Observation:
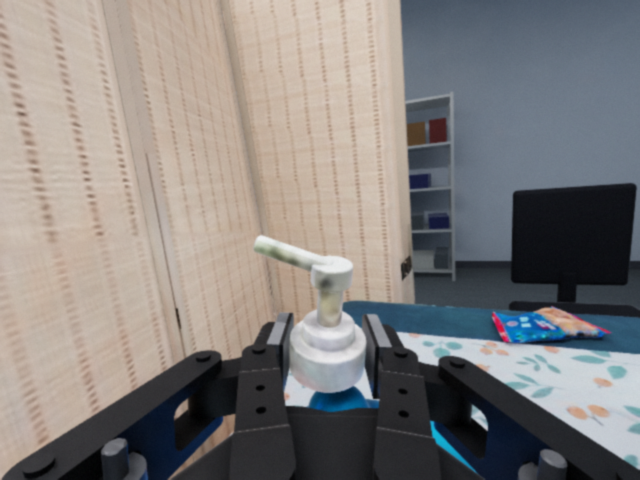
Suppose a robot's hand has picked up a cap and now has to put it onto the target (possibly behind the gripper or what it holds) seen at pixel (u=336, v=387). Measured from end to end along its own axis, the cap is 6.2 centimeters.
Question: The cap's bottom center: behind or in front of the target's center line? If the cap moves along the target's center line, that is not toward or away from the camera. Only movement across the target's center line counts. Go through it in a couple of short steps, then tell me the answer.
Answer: Bottom at [326, 364], target at [336, 387]
Gap along the axis ≈ 8.6 mm
Pushed straight on, it lands at [327, 380]
Its miss has a component of 7.6 px away from the viewer
Scale that way ≈ 1.32 px/mm
Offset = 7.6 / 1.32 = 5.8 mm
=> behind
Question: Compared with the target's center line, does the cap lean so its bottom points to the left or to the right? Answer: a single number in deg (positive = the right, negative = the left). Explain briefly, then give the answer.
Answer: Bottom at [326, 364]
50 mm back along its center line: [332, 269]
If it were straight, that would be at [317, 264]
The difference has a component of 14.1 px to the right
At about 2.26 px/mm, that's 14.1 / 2.26 = 6.2 mm
Its tail end leans asin(6.2 / 50) = 7° that way, so its bottom points to the left
=> -7
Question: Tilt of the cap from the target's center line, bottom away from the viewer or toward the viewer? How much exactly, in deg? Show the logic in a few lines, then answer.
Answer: If it were straight, the cap would be seen about 58° from end-on
It's seen about 49° from end-on
Its tail end leans 58 - 49 = 9° toward the viewer, so its bottom points away from the viewer
=> away, 9 deg
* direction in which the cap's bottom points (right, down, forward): [-0.04, 0.94, 0.32]
